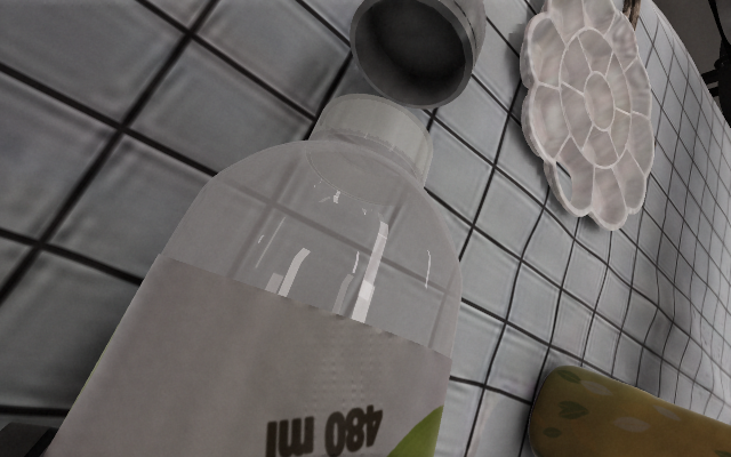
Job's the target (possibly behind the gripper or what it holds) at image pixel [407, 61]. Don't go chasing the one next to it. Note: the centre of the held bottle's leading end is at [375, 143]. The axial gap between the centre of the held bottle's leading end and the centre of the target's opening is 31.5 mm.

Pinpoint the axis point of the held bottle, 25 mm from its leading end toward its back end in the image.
[348, 212]
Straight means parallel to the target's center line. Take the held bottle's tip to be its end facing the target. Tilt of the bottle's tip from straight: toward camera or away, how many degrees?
Away, 8°
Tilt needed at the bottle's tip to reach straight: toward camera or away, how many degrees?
Toward, 8°
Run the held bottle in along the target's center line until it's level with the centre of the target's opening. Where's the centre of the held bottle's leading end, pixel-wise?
[412, 67]
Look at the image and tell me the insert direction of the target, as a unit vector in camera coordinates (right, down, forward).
[0.41, -0.88, 0.23]
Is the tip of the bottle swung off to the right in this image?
No.
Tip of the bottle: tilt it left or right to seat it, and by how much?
Right by 4°
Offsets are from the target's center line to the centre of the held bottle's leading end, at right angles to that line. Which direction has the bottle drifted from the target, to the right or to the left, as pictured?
It has drifted to the right.
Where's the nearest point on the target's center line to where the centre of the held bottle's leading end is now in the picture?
[369, 137]
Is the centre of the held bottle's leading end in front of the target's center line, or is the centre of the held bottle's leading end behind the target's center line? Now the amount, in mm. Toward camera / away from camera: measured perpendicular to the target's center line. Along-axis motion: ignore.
1.4 mm behind
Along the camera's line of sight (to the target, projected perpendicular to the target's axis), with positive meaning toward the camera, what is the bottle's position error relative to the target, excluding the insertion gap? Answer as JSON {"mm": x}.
{"mm": -1.4}
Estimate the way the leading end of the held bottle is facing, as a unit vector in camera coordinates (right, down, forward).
[0.32, -0.88, 0.34]
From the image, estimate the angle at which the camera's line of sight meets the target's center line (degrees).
45
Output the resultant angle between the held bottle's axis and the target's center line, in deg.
9
